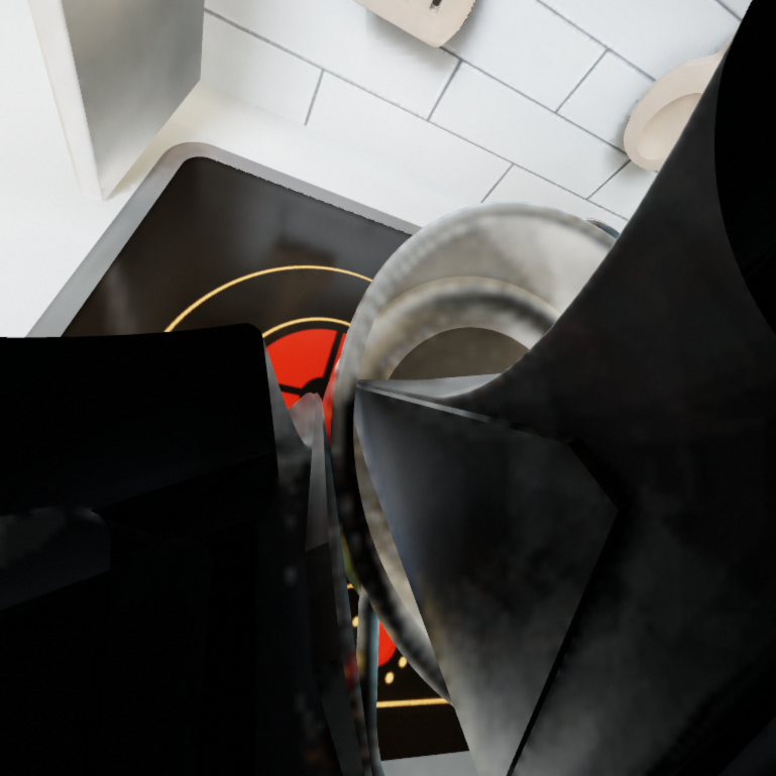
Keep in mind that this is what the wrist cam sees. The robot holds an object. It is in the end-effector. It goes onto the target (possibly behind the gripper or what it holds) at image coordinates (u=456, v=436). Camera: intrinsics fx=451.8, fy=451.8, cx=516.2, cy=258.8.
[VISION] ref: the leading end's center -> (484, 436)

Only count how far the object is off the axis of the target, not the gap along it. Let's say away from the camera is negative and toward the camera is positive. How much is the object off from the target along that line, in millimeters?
+8.5 mm
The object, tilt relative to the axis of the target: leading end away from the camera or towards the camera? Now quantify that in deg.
Away, 1°
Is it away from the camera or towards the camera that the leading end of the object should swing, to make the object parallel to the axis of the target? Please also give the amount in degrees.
Towards, 1°
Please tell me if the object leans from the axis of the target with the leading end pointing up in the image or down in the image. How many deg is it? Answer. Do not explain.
Up, 4°
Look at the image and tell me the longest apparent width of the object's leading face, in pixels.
308 px
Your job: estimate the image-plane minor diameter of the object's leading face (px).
253 px
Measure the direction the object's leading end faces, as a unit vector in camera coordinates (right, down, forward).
[-0.53, 0.43, 0.73]
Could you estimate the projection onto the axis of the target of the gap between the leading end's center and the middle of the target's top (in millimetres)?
34.8 mm
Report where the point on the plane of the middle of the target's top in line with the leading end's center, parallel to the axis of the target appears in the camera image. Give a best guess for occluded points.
(442, 455)
